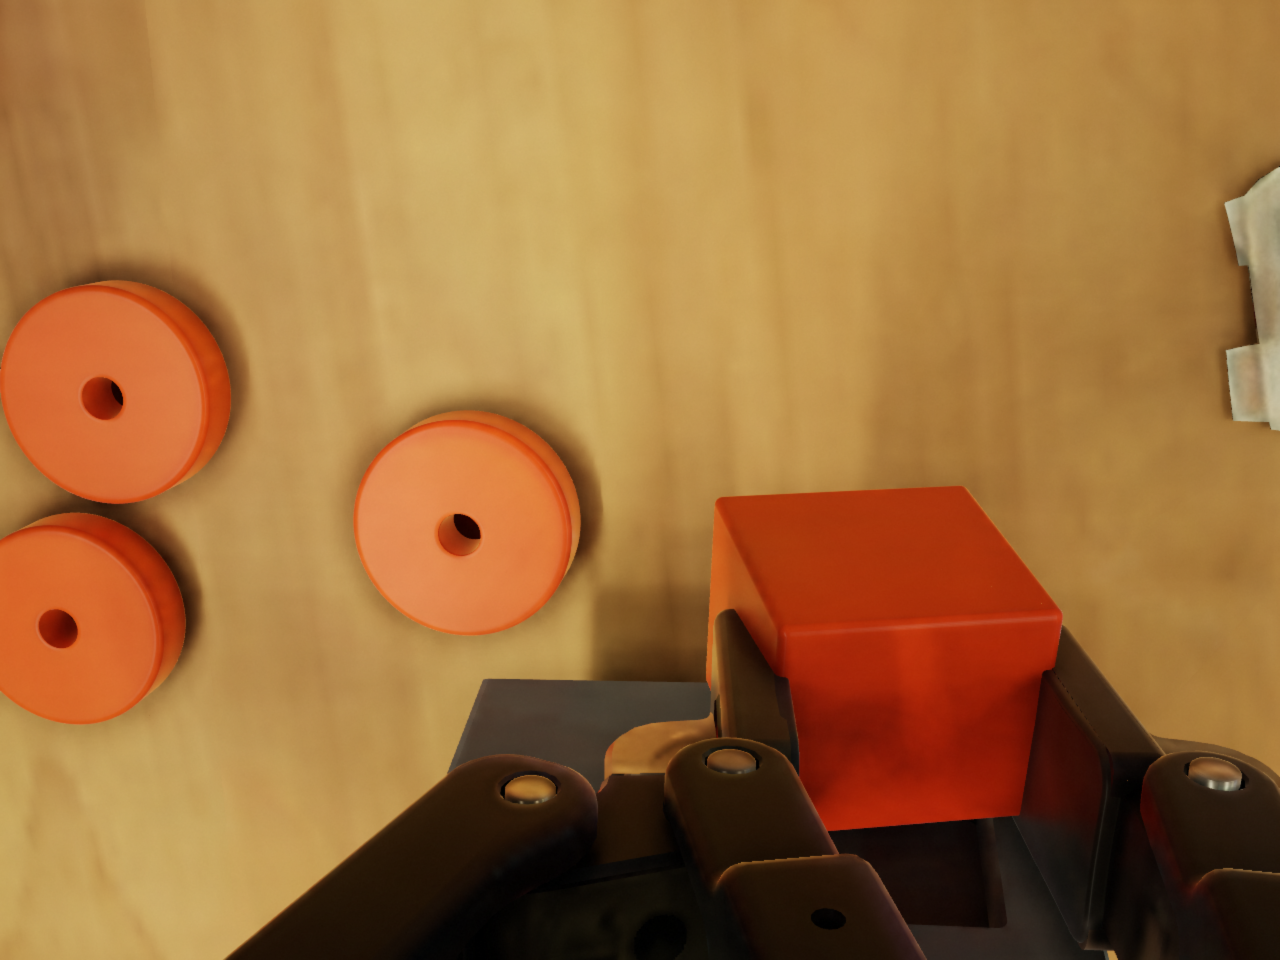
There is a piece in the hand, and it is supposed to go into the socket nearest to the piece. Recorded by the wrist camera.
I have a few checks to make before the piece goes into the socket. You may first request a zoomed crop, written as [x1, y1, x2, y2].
[550, 380, 1130, 960]
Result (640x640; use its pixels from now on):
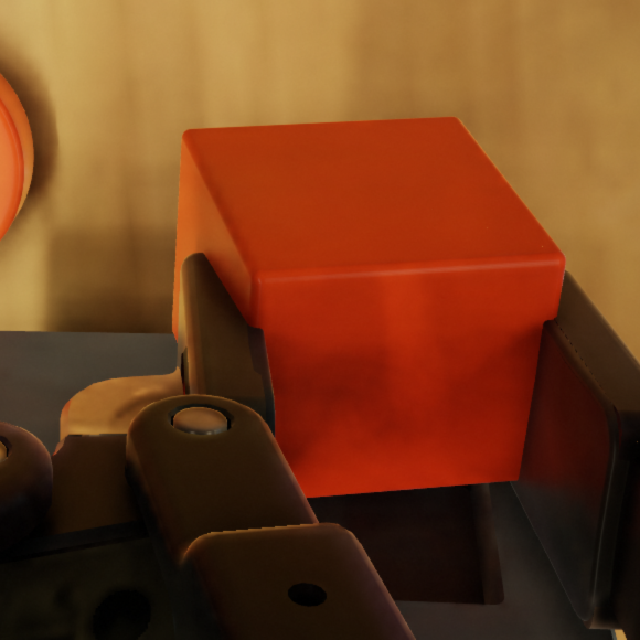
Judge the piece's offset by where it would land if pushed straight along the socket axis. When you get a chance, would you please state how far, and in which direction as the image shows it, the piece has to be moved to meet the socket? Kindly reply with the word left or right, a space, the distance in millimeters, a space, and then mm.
left 0.8 mm
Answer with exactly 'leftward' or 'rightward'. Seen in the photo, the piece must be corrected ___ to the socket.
leftward
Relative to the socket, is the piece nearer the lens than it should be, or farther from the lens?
Farther
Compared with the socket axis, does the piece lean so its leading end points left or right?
left
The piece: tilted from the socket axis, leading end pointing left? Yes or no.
yes
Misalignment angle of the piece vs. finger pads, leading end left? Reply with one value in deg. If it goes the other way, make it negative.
0
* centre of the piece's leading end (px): [340, 400]
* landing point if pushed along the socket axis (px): [339, 464]
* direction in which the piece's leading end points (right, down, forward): [-0.02, 0.90, 0.43]
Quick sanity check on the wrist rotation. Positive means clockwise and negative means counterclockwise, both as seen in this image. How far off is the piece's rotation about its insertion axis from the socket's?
-15°
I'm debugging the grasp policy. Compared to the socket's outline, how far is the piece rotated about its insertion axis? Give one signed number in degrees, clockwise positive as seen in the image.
-15°
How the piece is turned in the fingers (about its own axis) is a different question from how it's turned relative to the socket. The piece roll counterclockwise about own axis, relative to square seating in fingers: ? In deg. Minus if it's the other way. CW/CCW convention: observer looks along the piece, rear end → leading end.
+9
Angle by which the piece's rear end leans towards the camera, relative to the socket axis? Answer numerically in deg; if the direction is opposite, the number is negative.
-1
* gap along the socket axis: 9.3 mm
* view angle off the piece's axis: 54°
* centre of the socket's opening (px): [332, 486]
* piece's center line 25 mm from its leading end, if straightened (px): [343, 213]
